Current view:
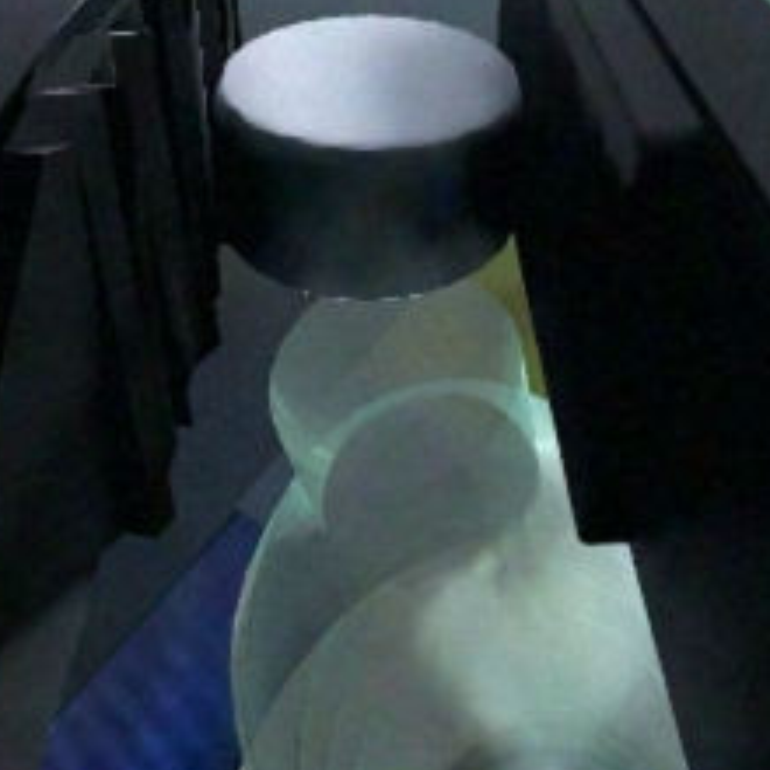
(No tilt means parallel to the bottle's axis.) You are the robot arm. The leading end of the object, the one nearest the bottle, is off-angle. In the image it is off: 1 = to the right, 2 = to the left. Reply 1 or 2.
2

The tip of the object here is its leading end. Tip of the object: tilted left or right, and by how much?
Left by 13.0°

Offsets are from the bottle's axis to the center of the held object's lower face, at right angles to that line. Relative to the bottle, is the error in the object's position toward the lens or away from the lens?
Away from the lens

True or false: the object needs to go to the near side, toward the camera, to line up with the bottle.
True

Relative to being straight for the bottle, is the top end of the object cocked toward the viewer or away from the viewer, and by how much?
Away from the viewer, 8.7°

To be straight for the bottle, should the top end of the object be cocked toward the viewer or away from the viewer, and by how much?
Toward the viewer, 8.7°
